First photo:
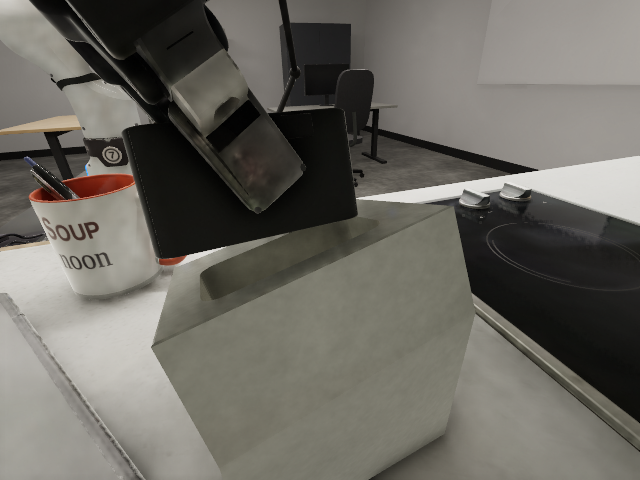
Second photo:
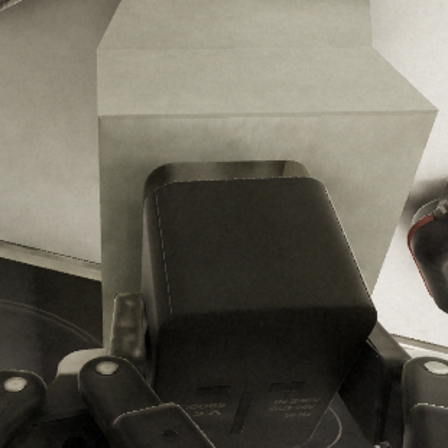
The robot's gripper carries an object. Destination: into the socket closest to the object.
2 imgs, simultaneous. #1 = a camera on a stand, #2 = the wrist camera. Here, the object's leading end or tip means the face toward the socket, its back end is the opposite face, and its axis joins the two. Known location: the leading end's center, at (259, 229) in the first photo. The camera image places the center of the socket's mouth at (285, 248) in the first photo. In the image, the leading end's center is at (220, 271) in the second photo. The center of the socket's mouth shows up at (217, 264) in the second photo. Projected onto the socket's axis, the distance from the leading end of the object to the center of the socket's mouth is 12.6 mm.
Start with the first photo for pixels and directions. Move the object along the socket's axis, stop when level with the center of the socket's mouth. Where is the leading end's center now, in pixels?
(269, 256)

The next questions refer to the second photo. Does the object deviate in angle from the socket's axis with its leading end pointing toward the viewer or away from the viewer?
Toward

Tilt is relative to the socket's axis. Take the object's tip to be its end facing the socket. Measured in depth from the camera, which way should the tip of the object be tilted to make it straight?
Away from the camera

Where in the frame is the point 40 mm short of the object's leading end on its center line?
(247, 394)

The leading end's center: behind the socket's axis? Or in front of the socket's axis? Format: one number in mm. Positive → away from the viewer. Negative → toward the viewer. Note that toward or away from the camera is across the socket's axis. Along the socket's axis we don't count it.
-8.2

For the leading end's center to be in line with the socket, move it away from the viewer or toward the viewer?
Away

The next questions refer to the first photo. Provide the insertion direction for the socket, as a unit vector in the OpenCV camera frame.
[0.31, 0.91, 0.28]

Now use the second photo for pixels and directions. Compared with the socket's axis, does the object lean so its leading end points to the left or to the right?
Right

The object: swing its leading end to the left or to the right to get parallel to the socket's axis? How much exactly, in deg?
Left, 2°

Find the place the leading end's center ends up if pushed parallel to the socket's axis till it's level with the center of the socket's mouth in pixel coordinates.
(214, 245)

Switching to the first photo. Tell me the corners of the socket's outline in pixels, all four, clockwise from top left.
(199, 270), (337, 212), (388, 222), (200, 307)

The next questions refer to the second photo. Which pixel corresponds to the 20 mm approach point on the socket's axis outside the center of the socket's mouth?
(228, 308)

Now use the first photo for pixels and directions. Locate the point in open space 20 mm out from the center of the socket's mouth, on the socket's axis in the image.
(269, 205)

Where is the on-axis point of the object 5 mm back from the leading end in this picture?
(256, 217)
